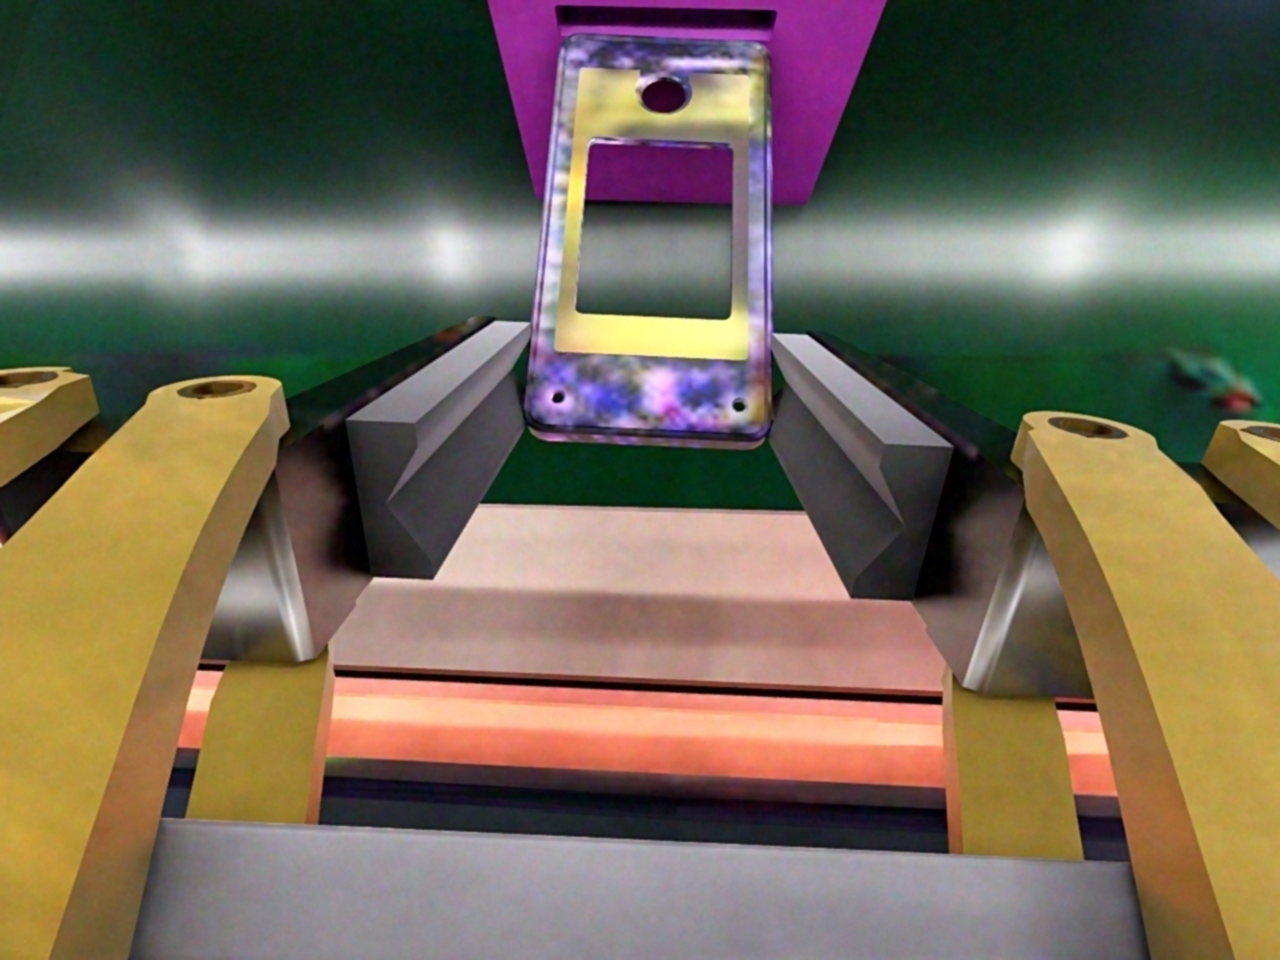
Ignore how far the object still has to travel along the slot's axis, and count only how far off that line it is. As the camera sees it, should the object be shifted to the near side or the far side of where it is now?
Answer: the near side
